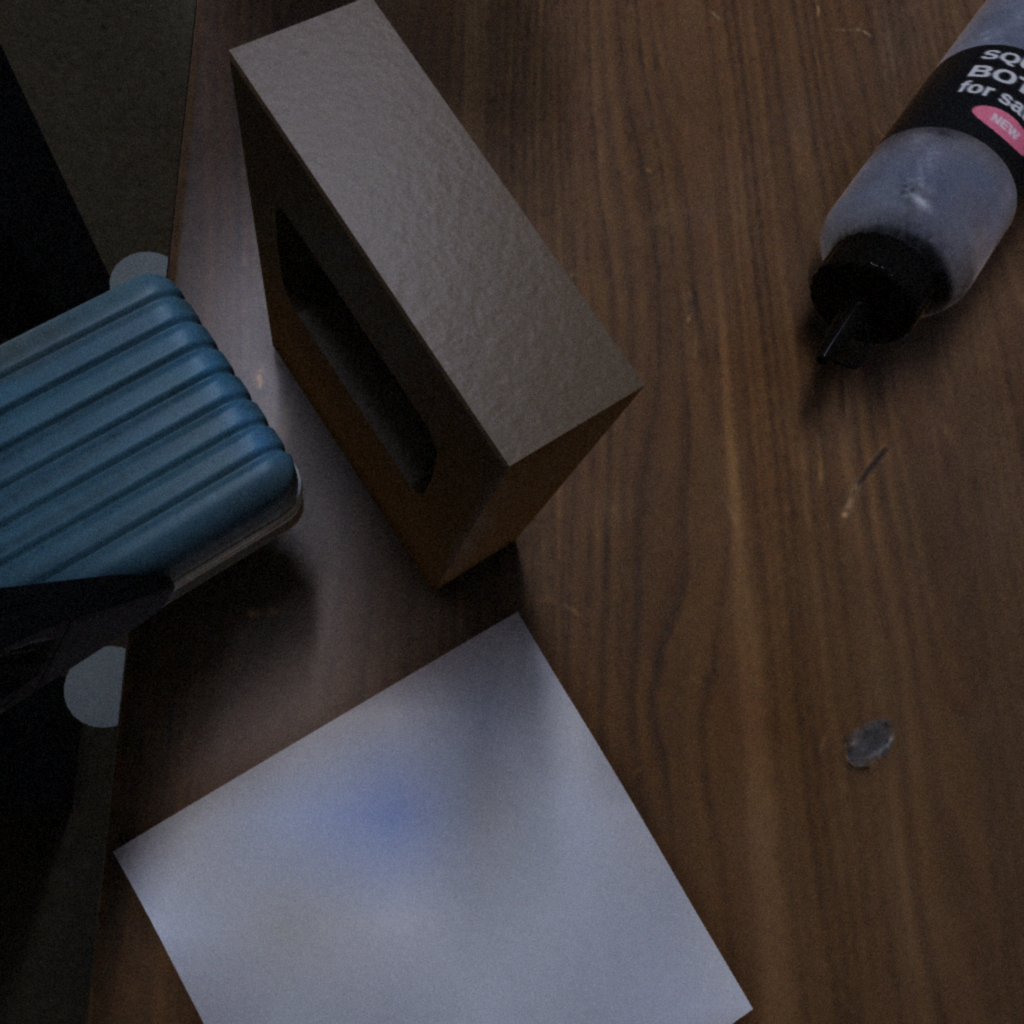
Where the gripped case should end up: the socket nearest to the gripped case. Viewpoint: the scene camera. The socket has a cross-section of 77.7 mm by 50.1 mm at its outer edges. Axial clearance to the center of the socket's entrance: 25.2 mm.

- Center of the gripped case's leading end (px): x=247, y=393
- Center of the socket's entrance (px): x=353, y=360
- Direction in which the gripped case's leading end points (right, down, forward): [0.81, -0.53, 0.26]
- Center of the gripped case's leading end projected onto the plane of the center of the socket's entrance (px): x=323, y=354
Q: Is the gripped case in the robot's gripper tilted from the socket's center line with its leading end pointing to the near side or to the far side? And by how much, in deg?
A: Near side, 2°
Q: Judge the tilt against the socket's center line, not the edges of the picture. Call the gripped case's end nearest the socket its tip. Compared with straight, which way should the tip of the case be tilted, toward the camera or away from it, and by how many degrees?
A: Away from the camera, 2°
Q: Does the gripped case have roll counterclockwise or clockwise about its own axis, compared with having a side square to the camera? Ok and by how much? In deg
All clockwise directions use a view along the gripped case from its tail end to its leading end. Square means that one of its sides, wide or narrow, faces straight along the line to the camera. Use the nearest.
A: Counterclockwise, 21°
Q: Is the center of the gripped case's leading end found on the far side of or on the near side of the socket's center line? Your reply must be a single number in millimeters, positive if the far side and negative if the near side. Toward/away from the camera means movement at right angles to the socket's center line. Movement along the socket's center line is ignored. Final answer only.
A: 29.8
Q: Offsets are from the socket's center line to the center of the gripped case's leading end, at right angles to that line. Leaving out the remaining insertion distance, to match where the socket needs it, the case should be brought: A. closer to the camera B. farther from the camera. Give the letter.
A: A
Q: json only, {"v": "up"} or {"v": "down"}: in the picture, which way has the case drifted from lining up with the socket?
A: {"v": "up"}
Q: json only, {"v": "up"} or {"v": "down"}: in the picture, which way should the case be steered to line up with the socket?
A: {"v": "down"}
